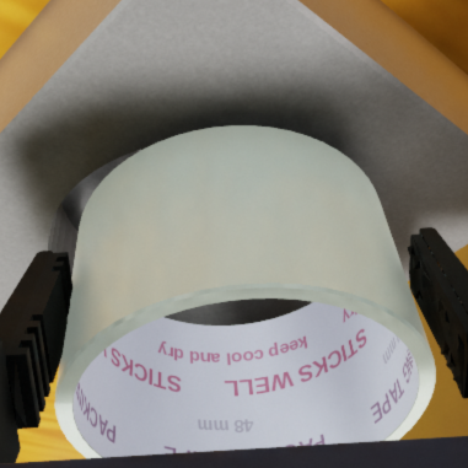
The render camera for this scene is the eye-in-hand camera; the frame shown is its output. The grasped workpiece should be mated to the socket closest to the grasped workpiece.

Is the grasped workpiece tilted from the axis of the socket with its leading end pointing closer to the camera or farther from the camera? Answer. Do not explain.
farther
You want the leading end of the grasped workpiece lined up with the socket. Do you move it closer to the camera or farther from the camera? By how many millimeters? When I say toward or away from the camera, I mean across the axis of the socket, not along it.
farther, 9.1 mm
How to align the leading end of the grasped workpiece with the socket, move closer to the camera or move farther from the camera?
farther
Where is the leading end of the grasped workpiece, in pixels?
(232, 241)
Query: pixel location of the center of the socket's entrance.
(204, 250)
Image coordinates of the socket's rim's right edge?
(356, 238)
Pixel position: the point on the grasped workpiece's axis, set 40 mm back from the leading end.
(244, 374)
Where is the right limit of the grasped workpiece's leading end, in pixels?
(381, 229)
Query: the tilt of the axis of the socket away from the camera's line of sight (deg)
52°
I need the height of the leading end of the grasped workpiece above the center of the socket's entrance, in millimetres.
4.7 mm
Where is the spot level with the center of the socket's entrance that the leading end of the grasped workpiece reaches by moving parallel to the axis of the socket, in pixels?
(230, 228)
